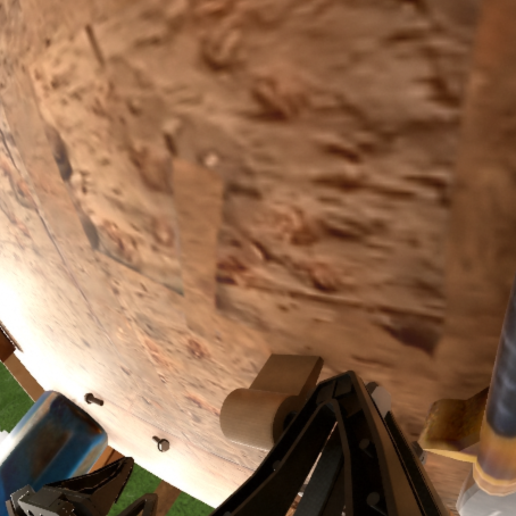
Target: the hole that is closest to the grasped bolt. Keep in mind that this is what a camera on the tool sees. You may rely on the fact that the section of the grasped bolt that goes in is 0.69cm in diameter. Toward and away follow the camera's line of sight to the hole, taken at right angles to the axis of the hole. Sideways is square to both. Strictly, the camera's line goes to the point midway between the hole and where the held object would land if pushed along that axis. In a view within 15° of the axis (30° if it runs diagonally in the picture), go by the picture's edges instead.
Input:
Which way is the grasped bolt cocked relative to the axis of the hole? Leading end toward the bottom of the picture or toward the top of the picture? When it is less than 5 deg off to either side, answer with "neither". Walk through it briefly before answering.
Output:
Leading end at [311, 397]
20 mm back along its center line: [365, 403]
If it were straight, that would be at [368, 402]
The difference has a component of 1.1 px toward the bottom of the picture
At about 3.35 px/mm, that's 1.1 / 3.35 = 0.3 mm
Its rear end leans asin(0.3 / 20) = 1° that way, so its leading end points toward the top of the picture
Answer: neither
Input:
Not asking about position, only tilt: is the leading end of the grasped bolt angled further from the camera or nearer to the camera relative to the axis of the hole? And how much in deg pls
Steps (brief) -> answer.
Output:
If it were straight, the grasped bolt would be seen about 57° from end-on
It's seen about 52° from end-on
Its rear end leans 57 - 52 = 5° nearer to the camera, so its leading end points further from the camera
Answer: Further, 5 deg
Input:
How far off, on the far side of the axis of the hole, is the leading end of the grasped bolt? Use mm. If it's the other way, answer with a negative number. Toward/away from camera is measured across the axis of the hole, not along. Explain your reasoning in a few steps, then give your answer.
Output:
Leading end at [311, 397], hole at [292, 425]
Gap along the axis ≈ 0.3 mm
Pushed straight in, it lands at [310, 397]
Its miss has a component of 14.5 px further from the camera
Scale that way ≈ 1.79 px/mm
Offset = 14.5 / 1.79 = 8.1 mm
Answer: 8.1
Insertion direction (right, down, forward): [-0.81, 0.10, 0.58]
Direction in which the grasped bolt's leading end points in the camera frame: [-0.76, 0.11, 0.64]
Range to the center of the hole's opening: 11.5 cm
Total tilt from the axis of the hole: 5 deg
